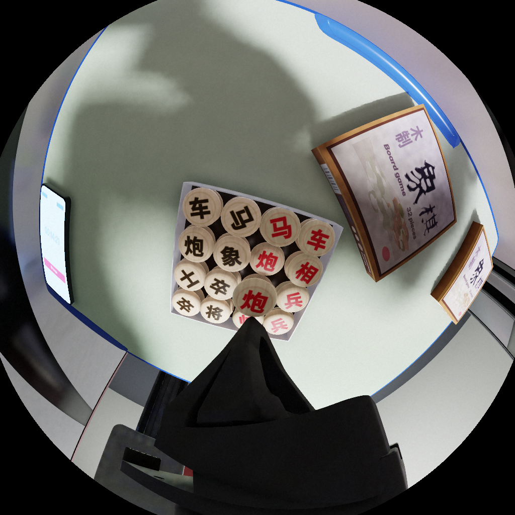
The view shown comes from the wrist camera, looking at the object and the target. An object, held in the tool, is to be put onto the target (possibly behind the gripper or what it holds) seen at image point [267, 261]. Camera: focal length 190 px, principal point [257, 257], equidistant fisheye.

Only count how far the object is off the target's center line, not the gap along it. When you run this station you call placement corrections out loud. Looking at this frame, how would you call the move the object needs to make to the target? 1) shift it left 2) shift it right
2
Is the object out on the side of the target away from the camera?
Yes
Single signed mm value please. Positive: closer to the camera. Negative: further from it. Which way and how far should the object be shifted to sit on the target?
9.1
